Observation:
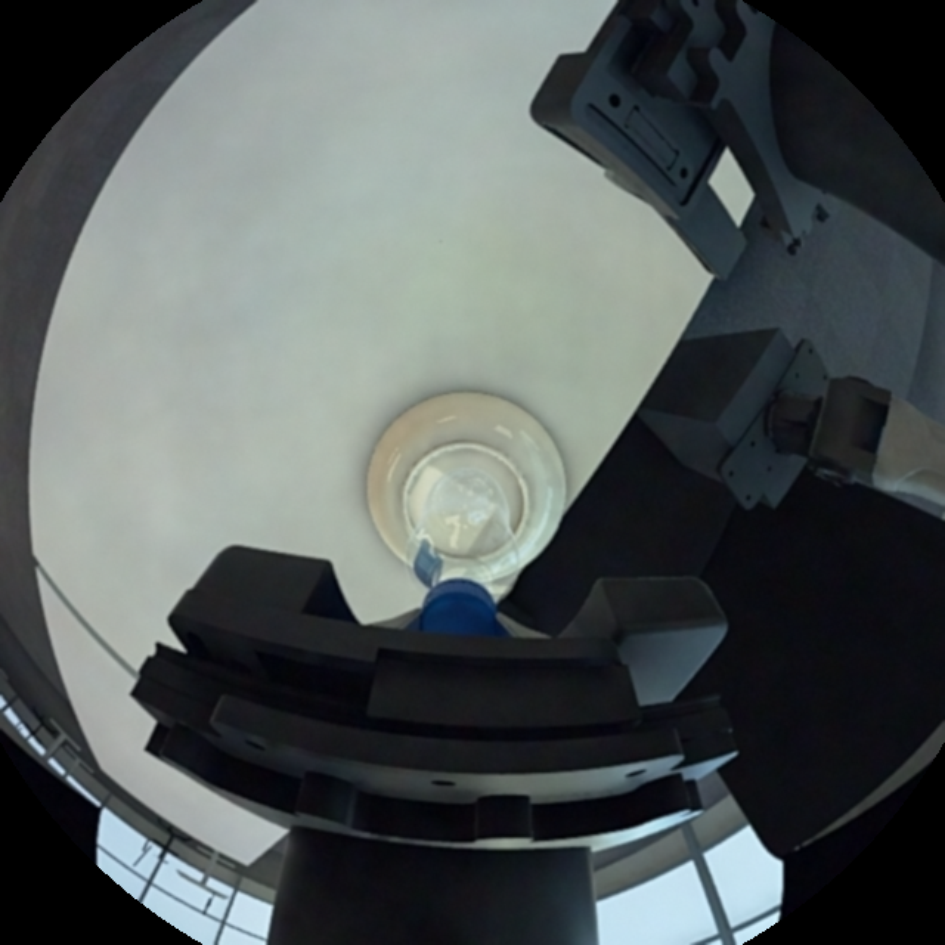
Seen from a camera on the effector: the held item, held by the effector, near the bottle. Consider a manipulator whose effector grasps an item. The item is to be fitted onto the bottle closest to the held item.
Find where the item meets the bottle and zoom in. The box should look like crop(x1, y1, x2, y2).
crop(400, 520, 550, 670)
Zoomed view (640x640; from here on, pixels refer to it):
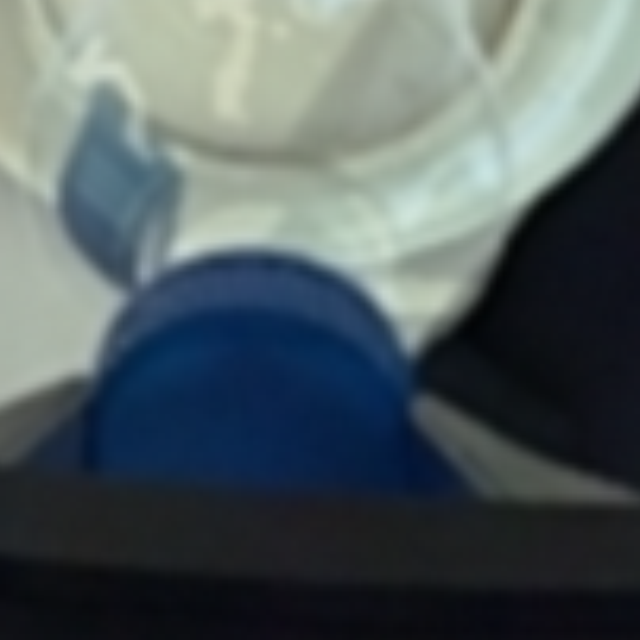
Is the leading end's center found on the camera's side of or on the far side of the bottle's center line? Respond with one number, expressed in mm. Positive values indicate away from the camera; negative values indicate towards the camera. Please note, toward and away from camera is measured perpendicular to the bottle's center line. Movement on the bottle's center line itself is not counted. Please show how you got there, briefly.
Leading end at (252, 388), bottle at (253, 347)
Gap along the axis ≈ 11.1 mm
Pushed straight on, it lands at (257, 330)
Its miss has a component of 16.9 px towards the camera
Scale that way ≈ 7.62 px/mm
Offset = 16.9 / 7.62 = 2.2 mm
Answer: -2.2
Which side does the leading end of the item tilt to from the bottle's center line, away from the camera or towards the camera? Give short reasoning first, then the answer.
If it were straight, the item would be seen about 35° from end-on
It's seen about 27° from end-on
Its back end leans 35 - 27 = 8° towards the camera, so its leading end points away from the camera
Answer: away
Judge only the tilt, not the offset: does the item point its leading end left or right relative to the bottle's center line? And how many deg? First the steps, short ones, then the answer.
Leading end at (252, 388)
10 mm back along its center line: (248, 434)
If it were straight, that would be at (248, 446)
The difference has a component of 1.4 px left
At about 10.56 px/mm, that's 1.4 / 10.56 = 0.1 mm
Its back end leans asin(0.1 / 10) = 1° that way, so its leading end points right
Answer: right, 1°
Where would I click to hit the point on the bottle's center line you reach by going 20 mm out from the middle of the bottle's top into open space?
(245, 457)
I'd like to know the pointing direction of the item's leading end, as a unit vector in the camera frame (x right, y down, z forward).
[0.01, -0.10, 1.00]
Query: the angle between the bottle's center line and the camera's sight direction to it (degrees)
34°
